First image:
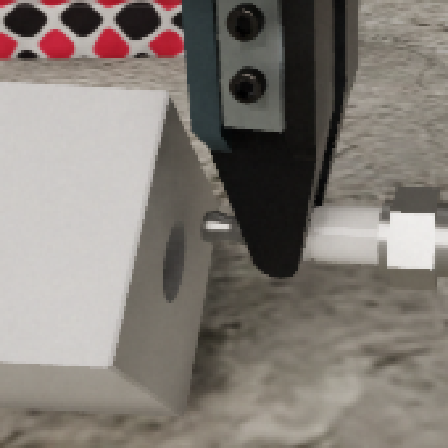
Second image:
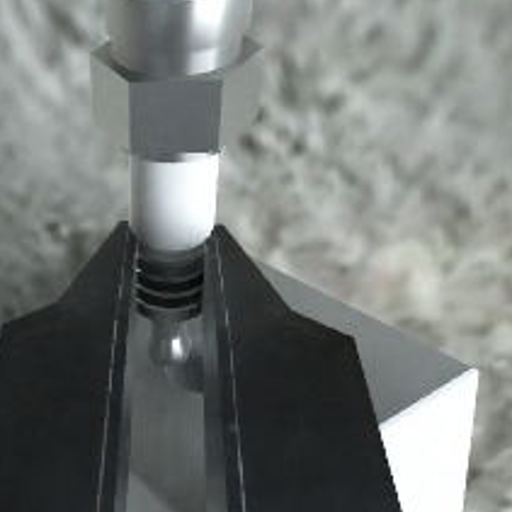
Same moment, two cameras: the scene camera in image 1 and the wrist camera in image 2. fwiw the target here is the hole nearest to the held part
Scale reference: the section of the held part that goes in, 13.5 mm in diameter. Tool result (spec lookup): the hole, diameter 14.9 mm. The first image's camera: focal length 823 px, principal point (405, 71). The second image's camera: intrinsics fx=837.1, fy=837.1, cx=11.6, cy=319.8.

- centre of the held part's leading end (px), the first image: (206, 226)
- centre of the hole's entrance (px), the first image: (175, 260)
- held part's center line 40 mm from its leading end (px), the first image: (416, 237)
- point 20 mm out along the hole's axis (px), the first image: (284, 266)
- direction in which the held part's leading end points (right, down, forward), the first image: [-0.99, -0.02, 0.14]
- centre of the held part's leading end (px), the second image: (168, 353)
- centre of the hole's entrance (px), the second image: (216, 360)
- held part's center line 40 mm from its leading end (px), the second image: (174, 84)
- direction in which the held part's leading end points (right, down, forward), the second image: [0.10, 0.77, 0.63]
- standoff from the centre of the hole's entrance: 0.0044 m
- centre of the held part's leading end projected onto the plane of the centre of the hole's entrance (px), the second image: (171, 377)
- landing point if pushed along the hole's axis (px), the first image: (183, 225)
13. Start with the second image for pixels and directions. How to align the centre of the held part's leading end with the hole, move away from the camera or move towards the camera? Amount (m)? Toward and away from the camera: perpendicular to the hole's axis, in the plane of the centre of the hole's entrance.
away, 0.0030 m
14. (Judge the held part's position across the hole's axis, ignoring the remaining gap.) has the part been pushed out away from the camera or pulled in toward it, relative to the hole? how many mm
pulled in toward the camera, 3.0 mm
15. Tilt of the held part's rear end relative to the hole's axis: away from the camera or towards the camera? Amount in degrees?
towards, 5 degrees
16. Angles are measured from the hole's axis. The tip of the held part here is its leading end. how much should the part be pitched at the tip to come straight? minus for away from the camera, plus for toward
+5°
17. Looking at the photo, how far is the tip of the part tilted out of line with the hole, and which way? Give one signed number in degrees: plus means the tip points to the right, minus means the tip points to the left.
-7°
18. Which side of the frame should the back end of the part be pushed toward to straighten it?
Left
